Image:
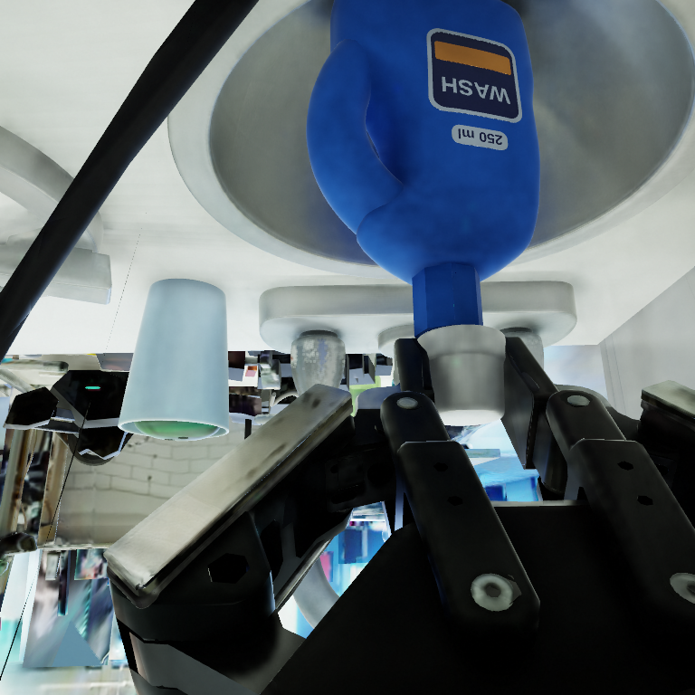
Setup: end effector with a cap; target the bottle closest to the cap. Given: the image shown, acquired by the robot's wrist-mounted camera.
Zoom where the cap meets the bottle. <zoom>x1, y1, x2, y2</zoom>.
<zoom>360, 280, 540, 460</zoom>
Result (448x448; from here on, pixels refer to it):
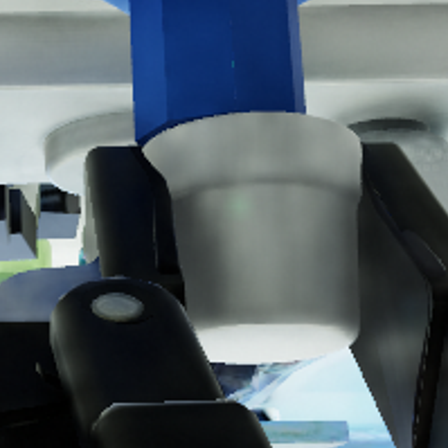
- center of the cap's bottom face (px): (248, 151)
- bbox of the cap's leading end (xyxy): [139, 110, 360, 188]
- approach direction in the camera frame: [-0.01, -0.95, 0.32]
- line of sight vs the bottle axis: 70.9 deg
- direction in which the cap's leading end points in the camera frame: [0.00, -0.94, 0.34]
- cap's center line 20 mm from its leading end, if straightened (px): (260, 320)
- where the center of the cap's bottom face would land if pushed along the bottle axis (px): (247, 140)

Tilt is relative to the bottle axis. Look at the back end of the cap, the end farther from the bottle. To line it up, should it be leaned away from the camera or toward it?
Away

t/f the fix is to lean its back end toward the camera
false

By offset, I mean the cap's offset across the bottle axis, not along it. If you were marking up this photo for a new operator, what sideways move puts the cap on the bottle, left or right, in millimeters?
Left, 3 mm

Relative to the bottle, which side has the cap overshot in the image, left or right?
Right
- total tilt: 1.8 deg
